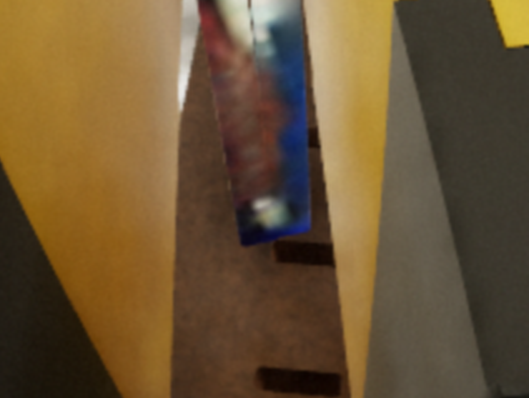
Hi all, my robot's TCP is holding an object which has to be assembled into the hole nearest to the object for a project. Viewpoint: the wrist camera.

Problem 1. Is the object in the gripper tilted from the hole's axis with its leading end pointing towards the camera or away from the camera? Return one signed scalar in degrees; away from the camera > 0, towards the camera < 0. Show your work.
If it were straight, the object would be seen about 22° from end-on
It's seen about 41° from end-on
Its rear end leans 41 - 22 = 19° away from the camera, so its leading end points towards the camera
So: -19
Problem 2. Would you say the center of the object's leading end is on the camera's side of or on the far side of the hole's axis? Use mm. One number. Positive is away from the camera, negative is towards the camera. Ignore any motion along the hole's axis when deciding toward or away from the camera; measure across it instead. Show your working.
Leading end at [274, 233], hole at [313, 253]
Gap along the axis ≈ 4.7 mm
Pushed straight in, it lands at [276, 244]
Its miss has a component of 13.2 px away from the camera
Scale that way ≈ 5.88 px/mm
Offset = 13.2 / 5.88 = 2.2 mm
So: 2.2
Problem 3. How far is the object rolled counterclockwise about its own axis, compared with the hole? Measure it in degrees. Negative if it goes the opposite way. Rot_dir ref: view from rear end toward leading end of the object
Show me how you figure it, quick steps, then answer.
Across its leading end, its midline runs from [239, 240] to [310, 226]
Matched to the hole, that would run from [239, 231] to [311, 235]
So it's rolled about 19° counterclockwise
So: 19
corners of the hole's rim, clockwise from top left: [273, 239], [356, 245], [354, 268], [270, 261]
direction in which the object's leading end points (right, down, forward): [0.10, 0.83, 0.55]
